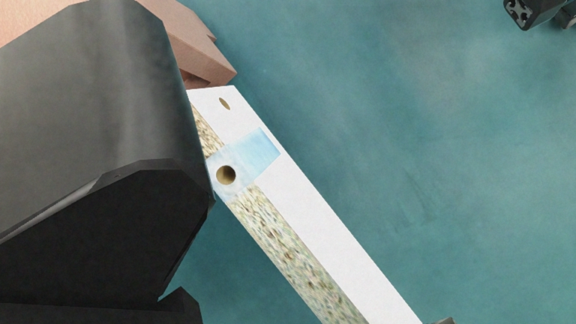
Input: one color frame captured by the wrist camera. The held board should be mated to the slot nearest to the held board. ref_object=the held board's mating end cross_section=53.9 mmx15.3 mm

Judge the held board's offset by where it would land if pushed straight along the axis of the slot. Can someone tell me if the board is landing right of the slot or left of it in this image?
It's landing right of it.

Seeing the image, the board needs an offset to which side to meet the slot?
The left

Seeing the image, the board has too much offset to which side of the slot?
The right

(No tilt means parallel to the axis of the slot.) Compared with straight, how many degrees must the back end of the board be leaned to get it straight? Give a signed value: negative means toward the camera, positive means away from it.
-11°

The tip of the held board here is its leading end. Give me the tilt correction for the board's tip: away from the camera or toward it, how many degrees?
Away from the camera, 11°

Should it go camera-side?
Yes.
